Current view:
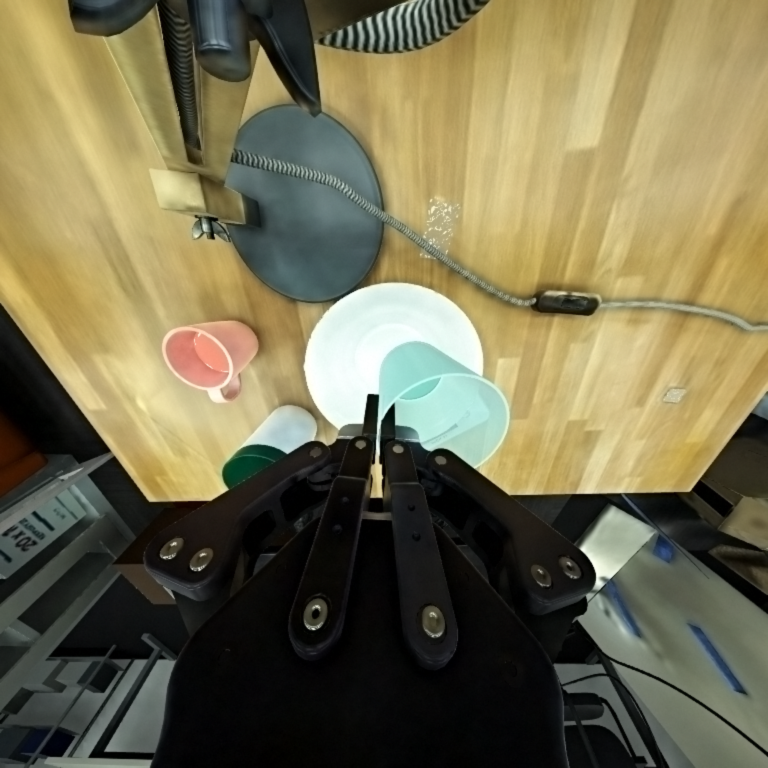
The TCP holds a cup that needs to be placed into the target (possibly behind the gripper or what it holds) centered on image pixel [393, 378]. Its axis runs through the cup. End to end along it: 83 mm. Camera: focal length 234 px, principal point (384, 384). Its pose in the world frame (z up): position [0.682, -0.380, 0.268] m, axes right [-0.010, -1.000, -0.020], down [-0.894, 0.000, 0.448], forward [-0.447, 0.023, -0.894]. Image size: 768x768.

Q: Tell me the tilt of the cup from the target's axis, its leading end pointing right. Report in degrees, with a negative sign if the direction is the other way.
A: -8
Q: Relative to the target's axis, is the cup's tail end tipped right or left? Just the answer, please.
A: right
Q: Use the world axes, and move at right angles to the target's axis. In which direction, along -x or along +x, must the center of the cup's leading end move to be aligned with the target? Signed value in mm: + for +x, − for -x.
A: -8
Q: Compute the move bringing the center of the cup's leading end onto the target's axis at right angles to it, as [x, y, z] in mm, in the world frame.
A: [-8.0, 16.0, 0.0]
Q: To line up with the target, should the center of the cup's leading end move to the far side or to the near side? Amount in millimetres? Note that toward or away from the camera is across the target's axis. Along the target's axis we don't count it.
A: far side, 6 mm
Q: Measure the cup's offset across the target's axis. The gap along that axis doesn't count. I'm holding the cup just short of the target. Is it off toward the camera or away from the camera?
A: It's off toward the camera.
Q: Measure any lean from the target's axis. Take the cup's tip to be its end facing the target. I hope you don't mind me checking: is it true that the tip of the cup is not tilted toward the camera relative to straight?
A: No
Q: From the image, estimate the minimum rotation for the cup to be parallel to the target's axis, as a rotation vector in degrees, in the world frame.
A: [-8, 2, 0]
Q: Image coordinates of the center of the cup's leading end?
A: (411, 372)
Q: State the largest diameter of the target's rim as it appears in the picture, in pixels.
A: 172 px
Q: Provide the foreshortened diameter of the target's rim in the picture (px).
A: 157 px
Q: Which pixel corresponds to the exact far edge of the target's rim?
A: (402, 444)
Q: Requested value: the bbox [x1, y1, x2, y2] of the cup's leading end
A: [379, 340, 443, 400]
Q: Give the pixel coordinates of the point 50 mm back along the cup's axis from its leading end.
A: (428, 403)
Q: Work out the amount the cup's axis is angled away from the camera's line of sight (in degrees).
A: 29°
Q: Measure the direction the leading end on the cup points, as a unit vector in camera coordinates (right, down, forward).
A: [-0.12, -0.47, 0.88]
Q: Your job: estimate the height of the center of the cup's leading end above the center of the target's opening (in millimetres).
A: 5 mm
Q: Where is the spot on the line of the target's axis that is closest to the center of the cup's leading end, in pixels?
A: (393, 380)
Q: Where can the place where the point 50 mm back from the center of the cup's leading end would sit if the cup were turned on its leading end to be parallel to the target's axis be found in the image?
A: (418, 402)
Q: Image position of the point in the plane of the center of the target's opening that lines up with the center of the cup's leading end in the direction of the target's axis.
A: (411, 370)
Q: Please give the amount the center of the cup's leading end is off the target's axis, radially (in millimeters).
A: 18 mm
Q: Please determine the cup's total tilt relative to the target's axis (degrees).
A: 8°
